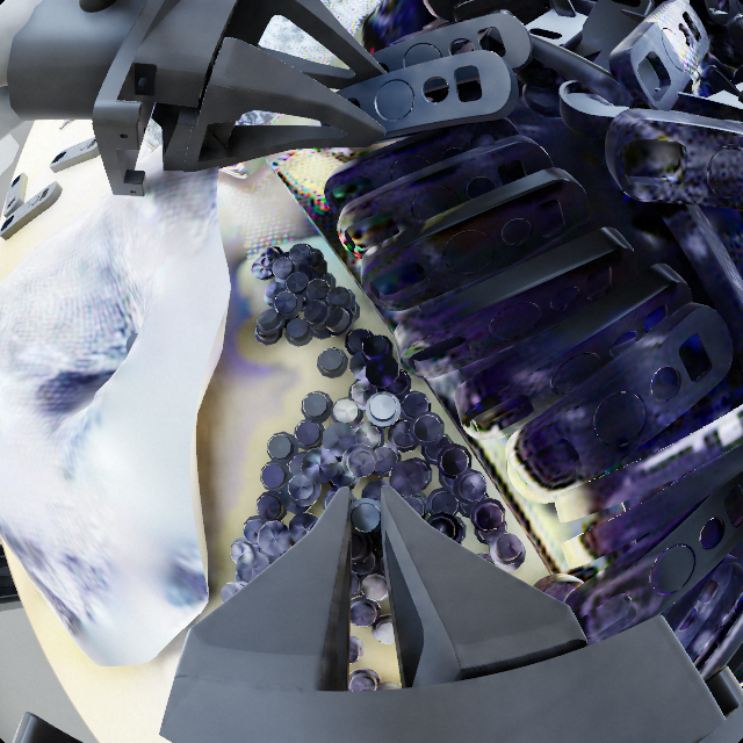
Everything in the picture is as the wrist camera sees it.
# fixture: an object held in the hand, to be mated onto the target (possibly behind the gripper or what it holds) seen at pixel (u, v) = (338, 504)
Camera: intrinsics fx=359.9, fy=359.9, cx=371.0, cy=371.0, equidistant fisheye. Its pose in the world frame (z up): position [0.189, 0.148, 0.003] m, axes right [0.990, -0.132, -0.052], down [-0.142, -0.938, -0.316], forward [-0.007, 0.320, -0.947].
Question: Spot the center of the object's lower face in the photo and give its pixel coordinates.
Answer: (365, 517)
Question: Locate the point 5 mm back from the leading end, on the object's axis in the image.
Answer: (365, 517)
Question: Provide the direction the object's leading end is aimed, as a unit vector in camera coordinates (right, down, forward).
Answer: [-0.05, 0.37, 0.93]
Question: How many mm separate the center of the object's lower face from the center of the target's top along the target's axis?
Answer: Unclear when looking along the axis: about 0 to 12 mm. A look from the side would settle it.
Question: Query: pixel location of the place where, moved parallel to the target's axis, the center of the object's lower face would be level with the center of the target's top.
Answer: (366, 515)
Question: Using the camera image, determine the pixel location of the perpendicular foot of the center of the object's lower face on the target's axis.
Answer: (335, 505)
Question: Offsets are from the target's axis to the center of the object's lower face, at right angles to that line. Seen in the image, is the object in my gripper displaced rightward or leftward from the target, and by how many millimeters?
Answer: Rightward, 10.1 mm
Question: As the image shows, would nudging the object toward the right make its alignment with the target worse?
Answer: Yes
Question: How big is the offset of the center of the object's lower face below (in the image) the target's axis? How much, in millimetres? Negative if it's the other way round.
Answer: +4.0
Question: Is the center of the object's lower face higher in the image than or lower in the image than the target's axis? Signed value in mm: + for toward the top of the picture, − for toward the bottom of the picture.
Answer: -4.0
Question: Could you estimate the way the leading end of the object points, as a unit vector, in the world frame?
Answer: [-0.11, -0.04, -0.99]
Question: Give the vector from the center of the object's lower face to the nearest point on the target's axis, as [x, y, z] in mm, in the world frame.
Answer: [-9.5, 5.3, 0.0]
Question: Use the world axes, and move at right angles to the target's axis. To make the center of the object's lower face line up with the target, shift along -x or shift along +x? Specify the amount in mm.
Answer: 9.5 mm -x
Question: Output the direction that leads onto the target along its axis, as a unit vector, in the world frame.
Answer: [0.00, 0.00, -1.00]
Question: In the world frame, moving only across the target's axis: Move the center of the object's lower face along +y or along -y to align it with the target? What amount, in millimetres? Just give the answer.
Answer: 5.3 mm +y
